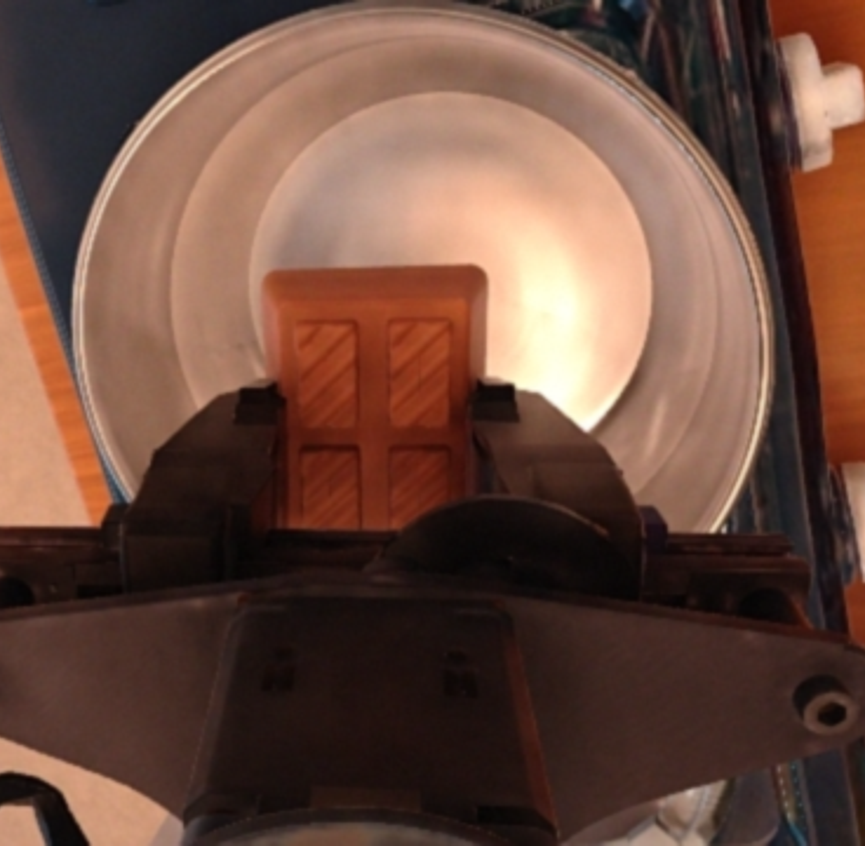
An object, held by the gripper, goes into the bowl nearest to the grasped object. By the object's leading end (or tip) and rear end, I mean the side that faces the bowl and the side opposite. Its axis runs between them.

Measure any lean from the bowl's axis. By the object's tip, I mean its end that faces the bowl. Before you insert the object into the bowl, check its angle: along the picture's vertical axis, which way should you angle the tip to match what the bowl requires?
Down

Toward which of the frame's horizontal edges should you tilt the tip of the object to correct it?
Toward the bottom edge

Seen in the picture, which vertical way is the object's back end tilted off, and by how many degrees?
Down, 2°

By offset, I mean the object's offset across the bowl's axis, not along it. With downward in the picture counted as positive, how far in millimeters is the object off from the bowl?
+14 mm

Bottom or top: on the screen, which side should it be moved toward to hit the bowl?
top

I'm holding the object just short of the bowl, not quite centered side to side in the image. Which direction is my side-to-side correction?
Leftward.

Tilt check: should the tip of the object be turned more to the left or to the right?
right

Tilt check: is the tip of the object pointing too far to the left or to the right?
left

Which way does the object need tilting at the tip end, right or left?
Right
